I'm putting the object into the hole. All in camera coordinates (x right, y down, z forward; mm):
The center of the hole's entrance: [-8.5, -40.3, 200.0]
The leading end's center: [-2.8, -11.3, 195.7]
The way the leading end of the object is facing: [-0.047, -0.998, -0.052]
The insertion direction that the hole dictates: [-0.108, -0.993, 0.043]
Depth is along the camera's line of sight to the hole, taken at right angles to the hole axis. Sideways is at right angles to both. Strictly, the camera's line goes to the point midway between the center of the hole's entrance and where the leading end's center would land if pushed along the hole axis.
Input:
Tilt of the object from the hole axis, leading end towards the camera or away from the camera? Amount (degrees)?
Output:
towards, 5°

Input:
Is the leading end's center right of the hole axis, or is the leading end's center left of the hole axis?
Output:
right

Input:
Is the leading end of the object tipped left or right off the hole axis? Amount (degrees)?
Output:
right, 3°

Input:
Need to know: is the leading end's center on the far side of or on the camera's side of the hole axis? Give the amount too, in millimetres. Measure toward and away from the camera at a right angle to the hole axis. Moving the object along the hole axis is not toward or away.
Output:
camera's side, 3.1 mm
